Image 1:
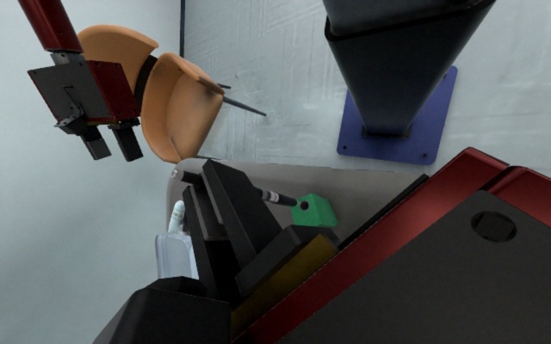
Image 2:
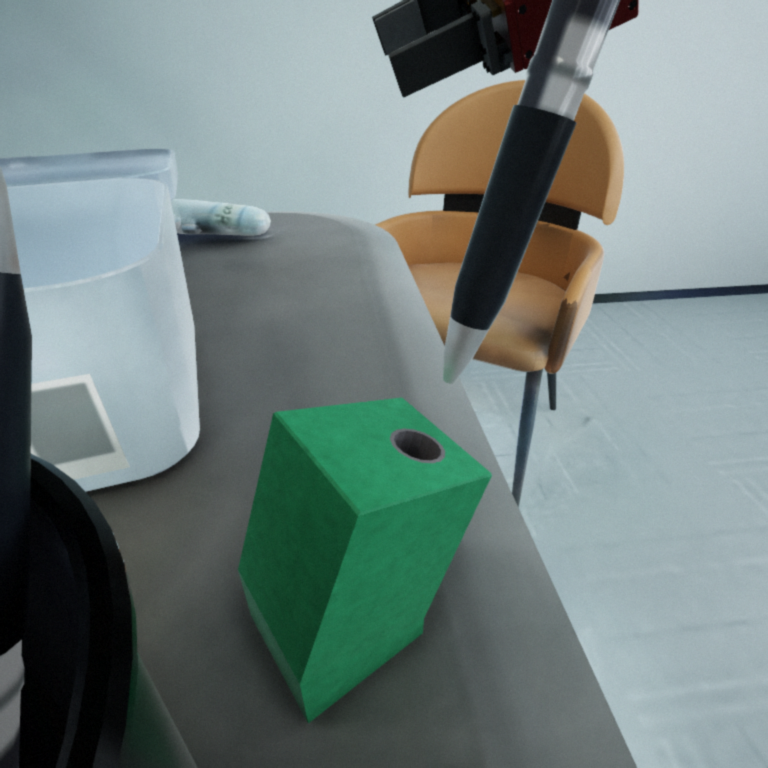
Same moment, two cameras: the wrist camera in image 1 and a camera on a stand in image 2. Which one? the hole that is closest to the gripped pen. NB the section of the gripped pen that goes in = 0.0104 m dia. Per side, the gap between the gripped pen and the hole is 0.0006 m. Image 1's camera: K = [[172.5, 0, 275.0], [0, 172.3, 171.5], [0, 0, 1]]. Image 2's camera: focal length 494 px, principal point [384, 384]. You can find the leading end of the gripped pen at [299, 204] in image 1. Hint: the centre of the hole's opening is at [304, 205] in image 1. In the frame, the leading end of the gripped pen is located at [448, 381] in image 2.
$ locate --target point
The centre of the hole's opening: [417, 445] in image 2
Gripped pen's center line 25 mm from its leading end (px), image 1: [289, 201]
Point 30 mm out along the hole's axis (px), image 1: [292, 202]
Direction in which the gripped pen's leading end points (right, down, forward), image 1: [0.56, 0.25, 0.79]
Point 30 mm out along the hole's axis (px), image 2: [461, 330]
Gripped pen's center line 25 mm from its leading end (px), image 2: [488, 268]
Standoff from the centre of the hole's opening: 19 mm
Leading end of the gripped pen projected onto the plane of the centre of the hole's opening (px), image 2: [420, 453]
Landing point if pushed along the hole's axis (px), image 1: [306, 206]

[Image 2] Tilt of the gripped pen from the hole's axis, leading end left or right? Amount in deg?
1° right

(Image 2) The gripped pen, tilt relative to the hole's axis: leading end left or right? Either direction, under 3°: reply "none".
none

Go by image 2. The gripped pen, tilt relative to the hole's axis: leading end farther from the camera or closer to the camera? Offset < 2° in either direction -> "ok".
ok

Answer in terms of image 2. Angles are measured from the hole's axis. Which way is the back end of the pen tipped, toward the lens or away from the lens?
Toward the lens

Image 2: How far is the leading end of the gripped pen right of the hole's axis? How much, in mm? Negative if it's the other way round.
1

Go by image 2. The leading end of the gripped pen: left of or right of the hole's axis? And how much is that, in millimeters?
1 mm right

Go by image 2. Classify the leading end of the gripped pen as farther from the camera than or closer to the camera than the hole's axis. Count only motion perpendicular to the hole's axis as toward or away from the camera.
Closer
